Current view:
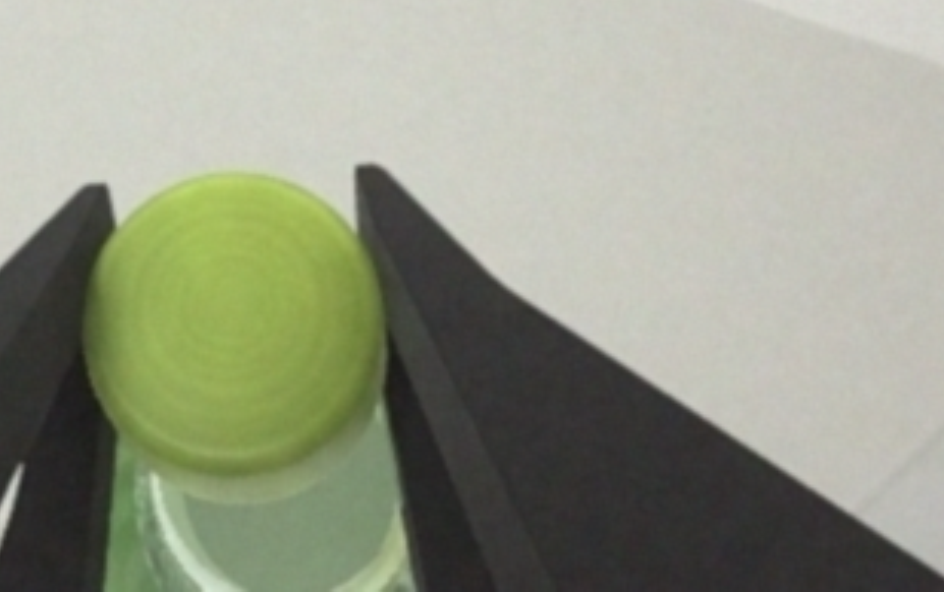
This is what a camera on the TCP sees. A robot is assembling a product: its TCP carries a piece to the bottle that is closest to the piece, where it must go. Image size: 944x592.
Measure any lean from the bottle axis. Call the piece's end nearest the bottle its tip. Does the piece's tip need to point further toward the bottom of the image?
No
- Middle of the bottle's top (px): (279, 450)
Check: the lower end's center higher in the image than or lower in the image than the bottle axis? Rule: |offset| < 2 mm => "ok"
Higher
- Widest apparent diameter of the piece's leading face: 294 px
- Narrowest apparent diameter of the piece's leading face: 285 px
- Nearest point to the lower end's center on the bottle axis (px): (277, 445)
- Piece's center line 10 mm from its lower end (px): (230, 310)
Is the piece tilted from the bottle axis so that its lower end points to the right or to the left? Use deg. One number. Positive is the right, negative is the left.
0.1
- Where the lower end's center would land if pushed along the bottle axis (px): (242, 351)
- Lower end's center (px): (239, 344)
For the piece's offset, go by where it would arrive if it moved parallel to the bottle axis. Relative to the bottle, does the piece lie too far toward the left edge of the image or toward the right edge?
It lies too far toward the left edge.
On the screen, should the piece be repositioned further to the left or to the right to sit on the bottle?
It should be repositioned further to the right.
